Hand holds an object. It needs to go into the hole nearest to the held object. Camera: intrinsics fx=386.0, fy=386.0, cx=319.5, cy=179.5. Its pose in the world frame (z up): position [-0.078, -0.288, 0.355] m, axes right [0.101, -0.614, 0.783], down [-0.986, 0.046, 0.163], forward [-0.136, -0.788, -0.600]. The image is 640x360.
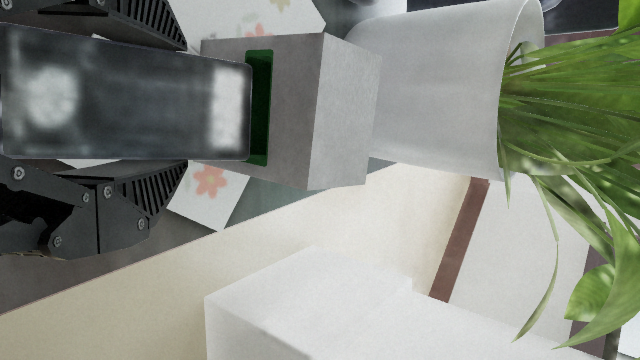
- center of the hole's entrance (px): [256, 107]
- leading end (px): [245, 112]
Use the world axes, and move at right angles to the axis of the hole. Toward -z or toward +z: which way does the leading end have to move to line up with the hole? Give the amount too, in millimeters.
+z, 3.5 mm
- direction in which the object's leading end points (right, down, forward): [0.80, -0.02, 0.59]
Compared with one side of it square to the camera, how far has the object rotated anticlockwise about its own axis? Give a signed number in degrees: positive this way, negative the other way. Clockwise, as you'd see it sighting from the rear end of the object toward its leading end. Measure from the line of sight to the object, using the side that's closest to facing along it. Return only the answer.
0.5
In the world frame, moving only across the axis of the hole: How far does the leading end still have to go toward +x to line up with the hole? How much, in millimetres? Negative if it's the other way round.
3.5
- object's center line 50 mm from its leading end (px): [154, 104]
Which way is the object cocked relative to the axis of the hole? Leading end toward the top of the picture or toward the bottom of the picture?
up
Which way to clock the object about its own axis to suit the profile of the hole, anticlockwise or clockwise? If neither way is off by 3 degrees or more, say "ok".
ok
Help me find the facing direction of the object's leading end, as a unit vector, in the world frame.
[0.02, -0.96, 0.27]
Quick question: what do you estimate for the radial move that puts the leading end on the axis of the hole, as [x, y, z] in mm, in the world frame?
[3.5, 0.0, 3.5]
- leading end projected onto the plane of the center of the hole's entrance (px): [251, 113]
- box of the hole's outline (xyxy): [239, 56, 271, 160]
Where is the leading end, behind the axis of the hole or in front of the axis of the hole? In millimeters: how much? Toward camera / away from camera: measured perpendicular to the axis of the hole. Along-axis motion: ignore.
behind, 3.4 mm
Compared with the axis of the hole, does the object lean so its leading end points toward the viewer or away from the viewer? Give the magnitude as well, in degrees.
toward, 15.6 degrees
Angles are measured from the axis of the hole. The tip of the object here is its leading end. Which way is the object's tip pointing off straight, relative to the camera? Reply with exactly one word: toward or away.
toward
